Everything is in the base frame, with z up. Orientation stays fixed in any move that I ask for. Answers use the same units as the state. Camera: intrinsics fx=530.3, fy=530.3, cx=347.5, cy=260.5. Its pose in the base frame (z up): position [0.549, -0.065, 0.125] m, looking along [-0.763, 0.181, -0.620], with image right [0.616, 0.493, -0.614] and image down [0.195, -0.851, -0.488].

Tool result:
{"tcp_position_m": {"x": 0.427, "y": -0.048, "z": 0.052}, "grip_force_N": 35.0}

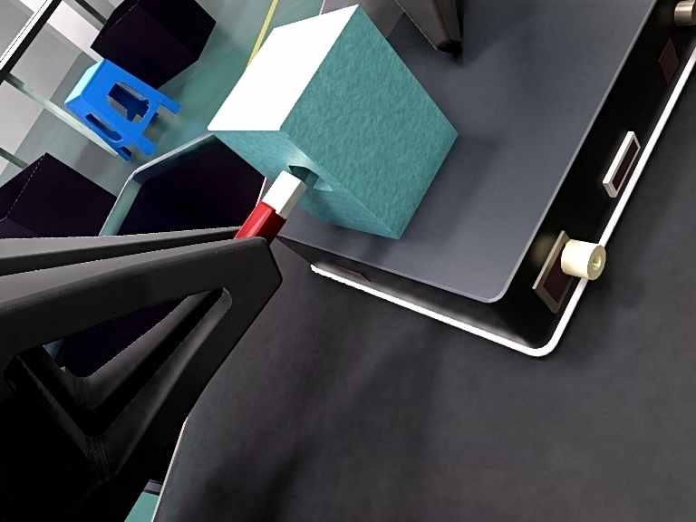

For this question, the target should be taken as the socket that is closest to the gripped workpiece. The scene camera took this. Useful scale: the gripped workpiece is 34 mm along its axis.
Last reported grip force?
35.0 N
